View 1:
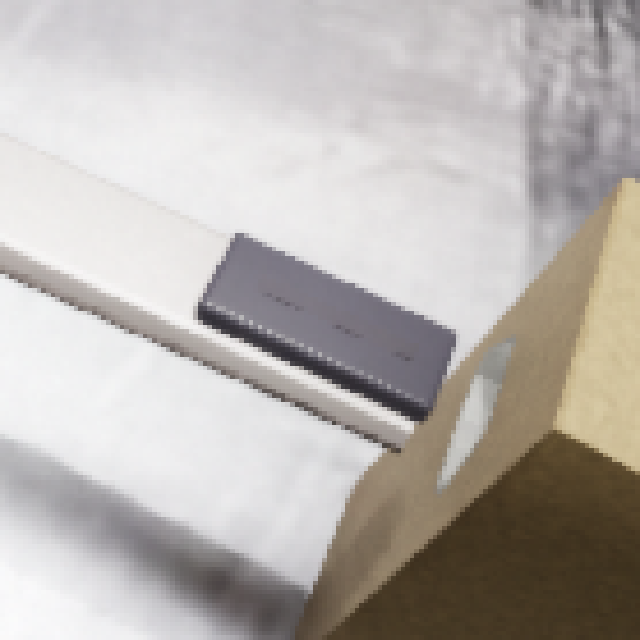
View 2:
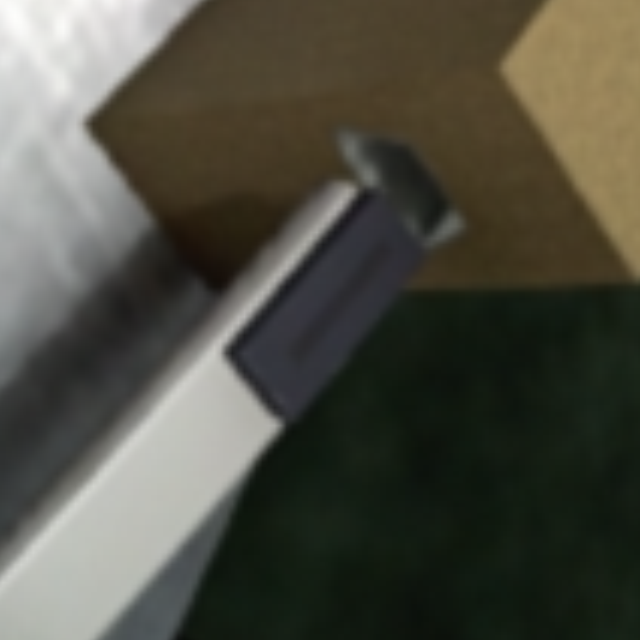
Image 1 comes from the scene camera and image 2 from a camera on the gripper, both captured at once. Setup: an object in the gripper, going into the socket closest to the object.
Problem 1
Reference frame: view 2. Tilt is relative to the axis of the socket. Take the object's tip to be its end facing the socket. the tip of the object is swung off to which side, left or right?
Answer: right
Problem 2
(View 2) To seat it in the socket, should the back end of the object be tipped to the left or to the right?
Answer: right
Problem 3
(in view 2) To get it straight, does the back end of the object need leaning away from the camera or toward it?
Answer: Toward the camera
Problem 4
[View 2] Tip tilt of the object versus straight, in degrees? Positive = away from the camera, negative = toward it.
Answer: -4°
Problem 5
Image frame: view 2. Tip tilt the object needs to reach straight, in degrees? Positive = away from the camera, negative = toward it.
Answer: +4°
